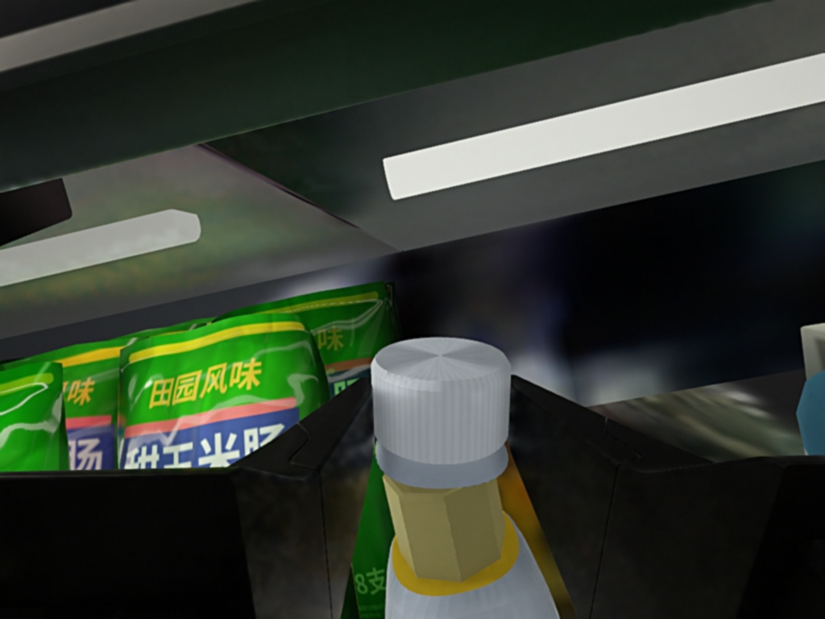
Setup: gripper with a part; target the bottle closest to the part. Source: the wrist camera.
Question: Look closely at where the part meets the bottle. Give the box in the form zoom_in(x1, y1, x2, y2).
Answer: zoom_in(350, 280, 600, 530)
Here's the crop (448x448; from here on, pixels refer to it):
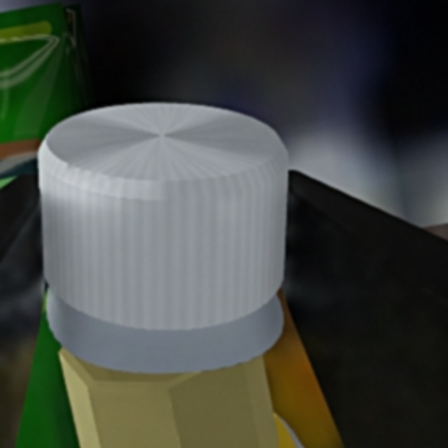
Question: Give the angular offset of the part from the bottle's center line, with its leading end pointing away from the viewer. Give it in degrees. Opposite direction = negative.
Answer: 7
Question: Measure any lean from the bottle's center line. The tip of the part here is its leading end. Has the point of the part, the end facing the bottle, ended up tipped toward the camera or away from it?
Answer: Away from it
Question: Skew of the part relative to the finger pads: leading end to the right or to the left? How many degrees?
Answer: Right, 1 degree
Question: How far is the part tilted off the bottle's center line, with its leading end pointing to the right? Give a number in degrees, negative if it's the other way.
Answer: -11
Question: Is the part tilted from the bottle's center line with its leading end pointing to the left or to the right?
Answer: Left
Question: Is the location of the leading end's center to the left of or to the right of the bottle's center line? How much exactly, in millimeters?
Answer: Right, 1.9 mm
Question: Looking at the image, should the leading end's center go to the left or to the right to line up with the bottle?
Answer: Left
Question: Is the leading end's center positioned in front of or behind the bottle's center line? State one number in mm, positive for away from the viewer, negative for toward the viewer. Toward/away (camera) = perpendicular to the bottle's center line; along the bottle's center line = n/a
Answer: -0.5
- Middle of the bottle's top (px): [156, 329]
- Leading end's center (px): [161, 295]
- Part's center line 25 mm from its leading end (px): [161, 144]
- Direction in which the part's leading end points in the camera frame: [0.01, 0.98, 0.21]
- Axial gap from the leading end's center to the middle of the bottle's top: 5.6 mm
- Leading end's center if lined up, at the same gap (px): [149, 296]
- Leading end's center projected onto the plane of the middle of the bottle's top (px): [168, 329]
